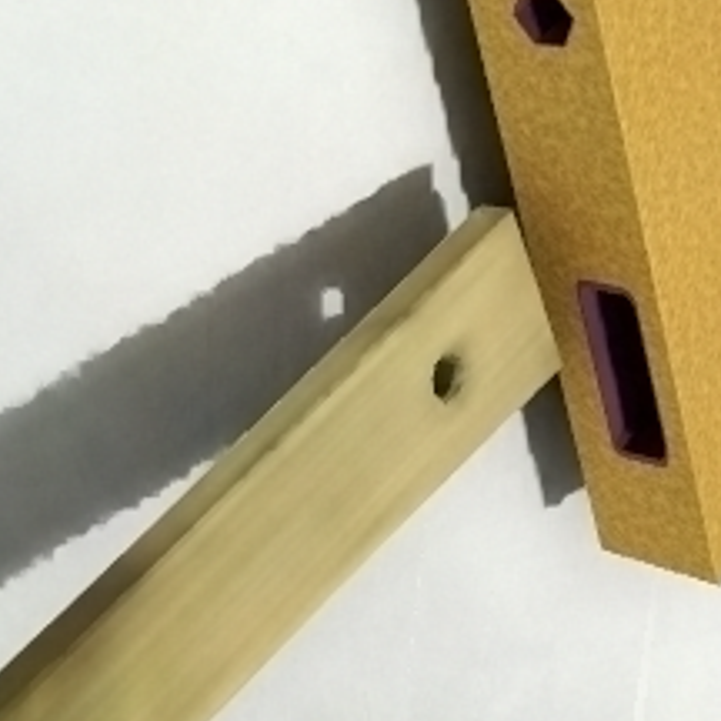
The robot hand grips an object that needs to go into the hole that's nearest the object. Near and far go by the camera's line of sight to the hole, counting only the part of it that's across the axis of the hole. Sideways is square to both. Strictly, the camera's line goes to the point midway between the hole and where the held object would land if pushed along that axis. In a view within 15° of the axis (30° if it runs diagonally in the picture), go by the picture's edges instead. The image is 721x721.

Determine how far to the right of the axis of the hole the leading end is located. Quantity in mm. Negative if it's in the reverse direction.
-17.2
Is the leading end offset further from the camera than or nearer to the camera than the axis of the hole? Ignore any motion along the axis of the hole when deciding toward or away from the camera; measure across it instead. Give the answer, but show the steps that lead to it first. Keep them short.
Leading end at [524, 284], hole at [623, 375]
Gap along the axis ≈ 4.8 mm
Pushed straight in, it lands at [544, 264]
Its miss has a component of 27.3 px nearer to the camera
Scale that way ≈ 4.92 px/mm
Offset = 27.3 / 4.92 = 5.5 mm
Final answer: Nearer
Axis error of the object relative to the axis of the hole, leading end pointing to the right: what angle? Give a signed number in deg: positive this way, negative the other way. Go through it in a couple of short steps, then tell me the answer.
Leading end at [524, 284]
50 mm back along its center line: [278, 530]
If it were straight, that would be at [283, 529]
The difference has a component of 3.3 px to the left
At about 9.02 px/mm, that's 3.3 / 9.02 = 0.4 mm
Its tail end leans asin(0.4 / 50) = 0° that way
Final answer: 0
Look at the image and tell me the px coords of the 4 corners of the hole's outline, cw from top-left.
[577, 285], [632, 297], [668, 462], [615, 448]
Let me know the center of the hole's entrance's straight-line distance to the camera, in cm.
24.6 cm
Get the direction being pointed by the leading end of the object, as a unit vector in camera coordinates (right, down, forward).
[0.62, -0.48, 0.62]
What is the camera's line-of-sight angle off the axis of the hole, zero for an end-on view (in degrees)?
50
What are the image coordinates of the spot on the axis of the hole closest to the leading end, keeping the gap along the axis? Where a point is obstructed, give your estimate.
[604, 396]
